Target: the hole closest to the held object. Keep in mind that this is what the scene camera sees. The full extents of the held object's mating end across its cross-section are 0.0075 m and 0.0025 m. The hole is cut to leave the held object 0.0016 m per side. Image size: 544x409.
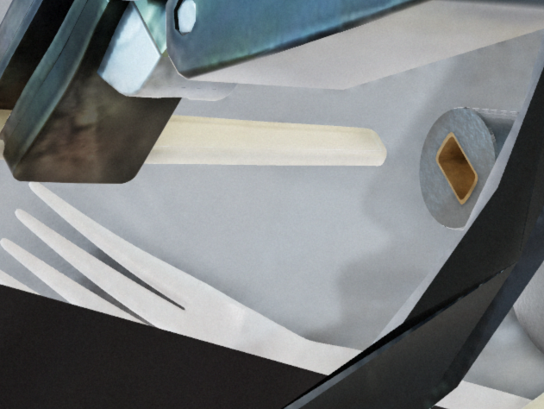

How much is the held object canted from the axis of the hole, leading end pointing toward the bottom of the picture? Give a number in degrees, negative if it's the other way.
-1.0

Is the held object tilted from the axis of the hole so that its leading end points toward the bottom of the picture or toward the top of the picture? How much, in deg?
1.0 degrees up

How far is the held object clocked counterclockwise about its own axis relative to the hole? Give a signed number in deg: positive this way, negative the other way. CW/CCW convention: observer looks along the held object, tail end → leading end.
0.1

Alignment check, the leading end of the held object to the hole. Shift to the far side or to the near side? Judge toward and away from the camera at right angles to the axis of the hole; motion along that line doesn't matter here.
Near side

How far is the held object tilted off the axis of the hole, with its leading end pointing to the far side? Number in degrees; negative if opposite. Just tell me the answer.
1.8

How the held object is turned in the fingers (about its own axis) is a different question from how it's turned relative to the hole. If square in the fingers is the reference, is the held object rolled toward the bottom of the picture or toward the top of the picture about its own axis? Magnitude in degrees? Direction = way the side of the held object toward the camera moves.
0.3 degrees down

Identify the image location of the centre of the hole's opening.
(456, 168)

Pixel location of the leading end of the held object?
(379, 147)

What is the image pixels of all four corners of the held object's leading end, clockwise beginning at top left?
(374, 127), (391, 157), (385, 167), (367, 138)

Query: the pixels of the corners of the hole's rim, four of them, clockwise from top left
(451, 134), (477, 178), (461, 202), (435, 157)

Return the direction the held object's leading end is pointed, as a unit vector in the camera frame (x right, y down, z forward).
[0.76, 0.03, 0.65]

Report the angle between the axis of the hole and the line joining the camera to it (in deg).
51.1

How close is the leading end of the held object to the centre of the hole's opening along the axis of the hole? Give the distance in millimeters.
14.4 mm

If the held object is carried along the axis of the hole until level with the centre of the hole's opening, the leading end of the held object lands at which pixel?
(446, 152)
